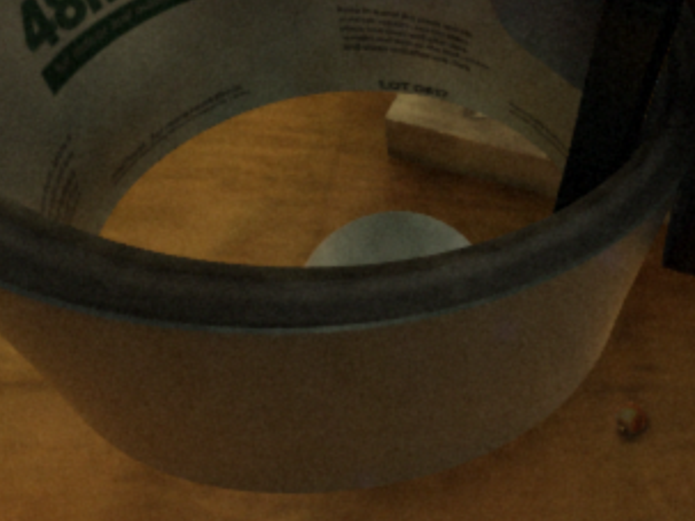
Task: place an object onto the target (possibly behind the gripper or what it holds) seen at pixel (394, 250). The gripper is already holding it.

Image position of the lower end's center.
[369, 233]
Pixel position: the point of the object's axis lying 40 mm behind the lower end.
[350, 46]
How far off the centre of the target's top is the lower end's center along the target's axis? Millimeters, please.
9 mm
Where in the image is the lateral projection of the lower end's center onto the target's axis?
[392, 220]
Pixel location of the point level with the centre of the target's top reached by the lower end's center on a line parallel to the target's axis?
[373, 263]
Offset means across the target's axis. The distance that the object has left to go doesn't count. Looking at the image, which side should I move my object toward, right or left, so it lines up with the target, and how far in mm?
Right, 4 mm
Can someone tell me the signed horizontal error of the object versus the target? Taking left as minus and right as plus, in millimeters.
-4 mm
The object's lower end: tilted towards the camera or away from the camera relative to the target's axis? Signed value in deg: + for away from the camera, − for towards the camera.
0
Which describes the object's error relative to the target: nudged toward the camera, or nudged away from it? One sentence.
It's nudged toward the camera.
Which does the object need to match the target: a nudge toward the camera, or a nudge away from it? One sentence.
It needs a nudge away from the camera.
